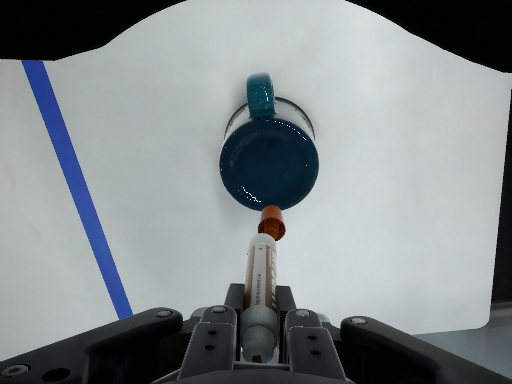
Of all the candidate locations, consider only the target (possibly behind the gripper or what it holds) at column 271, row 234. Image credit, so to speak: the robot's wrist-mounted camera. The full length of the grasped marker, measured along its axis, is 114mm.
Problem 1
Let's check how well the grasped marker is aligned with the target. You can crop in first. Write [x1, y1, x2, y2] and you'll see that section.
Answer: [210, 200, 310, 300]
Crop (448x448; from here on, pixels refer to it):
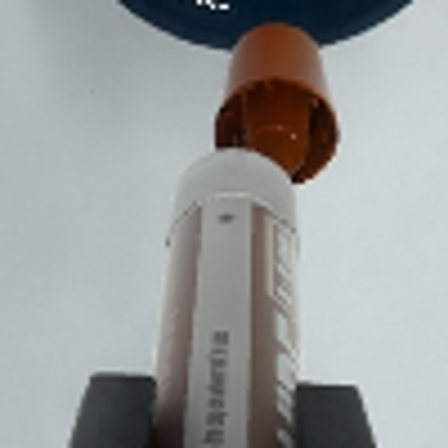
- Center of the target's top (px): [276, 153]
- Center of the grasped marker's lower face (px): [234, 207]
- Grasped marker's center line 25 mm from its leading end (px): [231, 287]
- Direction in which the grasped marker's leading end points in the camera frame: [0.03, -0.27, 0.96]
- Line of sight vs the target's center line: 30 degrees
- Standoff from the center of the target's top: 10.3 mm
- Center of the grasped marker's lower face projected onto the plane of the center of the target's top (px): [236, 169]
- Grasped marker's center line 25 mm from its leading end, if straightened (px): [230, 310]

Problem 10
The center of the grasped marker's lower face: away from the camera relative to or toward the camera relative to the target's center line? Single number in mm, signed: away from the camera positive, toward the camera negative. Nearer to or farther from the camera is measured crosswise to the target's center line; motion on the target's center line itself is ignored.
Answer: 3.0

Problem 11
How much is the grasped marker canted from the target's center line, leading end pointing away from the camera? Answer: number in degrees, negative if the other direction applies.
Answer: 8

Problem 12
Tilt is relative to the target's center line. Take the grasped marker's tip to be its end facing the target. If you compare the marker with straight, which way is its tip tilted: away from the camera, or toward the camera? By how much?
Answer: Away from the camera, 8 degrees
